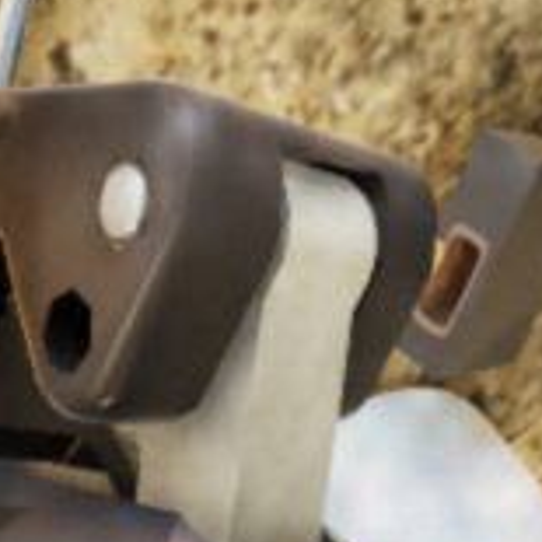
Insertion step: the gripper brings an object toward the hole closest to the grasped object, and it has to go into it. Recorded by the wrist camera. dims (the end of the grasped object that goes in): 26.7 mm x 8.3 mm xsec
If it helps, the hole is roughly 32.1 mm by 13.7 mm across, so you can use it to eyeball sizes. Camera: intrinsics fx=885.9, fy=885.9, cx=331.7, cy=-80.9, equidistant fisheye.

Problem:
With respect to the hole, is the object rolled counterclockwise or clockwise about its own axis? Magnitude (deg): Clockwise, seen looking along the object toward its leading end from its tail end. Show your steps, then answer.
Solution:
Across its leading end, its midline runs from [408, 304] to [439, 241]
Matched to the hole, that would run from [408, 304] to [439, 241]
So it's rolled about 0°
Answer: 0 degrees
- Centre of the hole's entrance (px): [449, 281]
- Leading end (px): [423, 273]
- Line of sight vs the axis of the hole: 36 degrees
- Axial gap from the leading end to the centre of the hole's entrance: 17.2 mm
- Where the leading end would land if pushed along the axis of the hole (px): [455, 271]
